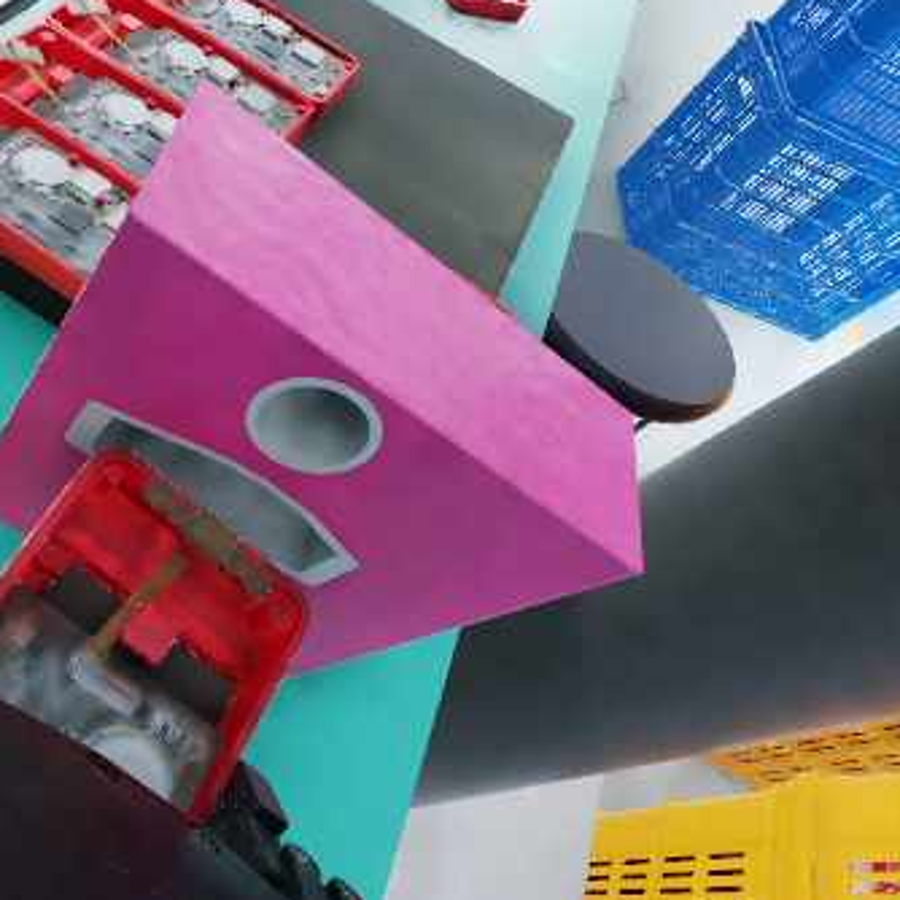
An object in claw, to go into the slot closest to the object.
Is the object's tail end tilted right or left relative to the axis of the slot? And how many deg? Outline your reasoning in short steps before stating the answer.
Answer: Leading end at (210, 526)
50 mm back along its center line: (91, 715)
If it were straight, that would be at (143, 733)
The difference has a component of 56.5 px left
At about 5.11 px/mm, that's 56.5 / 5.11 = 11.1 mm
Its tail end leans asin(11.1 / 50) = 13° that way, so its leading end points right
Answer: left, 13°

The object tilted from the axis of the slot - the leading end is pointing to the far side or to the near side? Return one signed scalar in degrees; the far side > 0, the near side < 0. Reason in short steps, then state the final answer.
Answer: If it were straight, the object would be seen about 56° from end-on
It's seen about 63° from end-on
Its tail end leans 63 - 56 = 7° to the far side, so its leading end points to the near side
Answer: -7
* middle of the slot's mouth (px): (221, 496)
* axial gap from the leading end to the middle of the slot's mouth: 8.8 mm
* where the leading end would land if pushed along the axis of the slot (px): (220, 496)
